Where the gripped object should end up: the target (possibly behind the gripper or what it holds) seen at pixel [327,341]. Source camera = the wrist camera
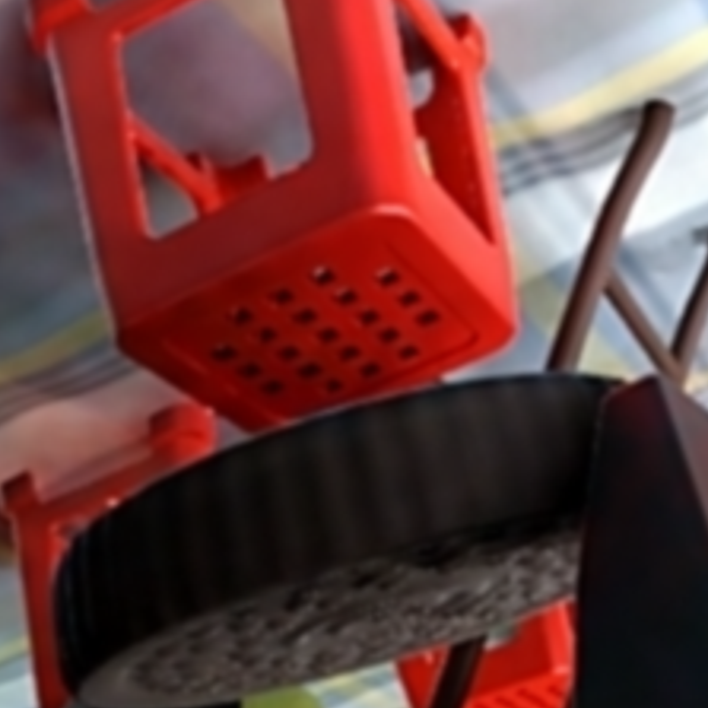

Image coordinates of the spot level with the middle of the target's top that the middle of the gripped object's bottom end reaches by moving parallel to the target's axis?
[328, 302]
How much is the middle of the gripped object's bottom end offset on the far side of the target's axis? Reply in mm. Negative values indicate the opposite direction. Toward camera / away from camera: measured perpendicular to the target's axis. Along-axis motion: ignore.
-6.0
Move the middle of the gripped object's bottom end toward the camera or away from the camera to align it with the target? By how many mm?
Away, 6.0 mm
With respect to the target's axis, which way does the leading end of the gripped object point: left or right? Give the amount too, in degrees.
Left, 3.4°
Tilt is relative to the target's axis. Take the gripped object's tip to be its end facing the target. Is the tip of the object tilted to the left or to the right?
The tip is tilted to the left.
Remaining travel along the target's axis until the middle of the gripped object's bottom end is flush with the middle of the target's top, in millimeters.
17.0 mm
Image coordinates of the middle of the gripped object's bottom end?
[366, 497]
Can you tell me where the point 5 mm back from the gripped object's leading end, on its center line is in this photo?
[384, 567]
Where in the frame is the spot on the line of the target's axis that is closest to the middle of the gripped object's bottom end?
[363, 531]
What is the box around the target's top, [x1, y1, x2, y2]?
[89, 192, 535, 455]
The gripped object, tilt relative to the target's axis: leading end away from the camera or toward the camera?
Toward
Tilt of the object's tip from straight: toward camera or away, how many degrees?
Toward, 9.8°
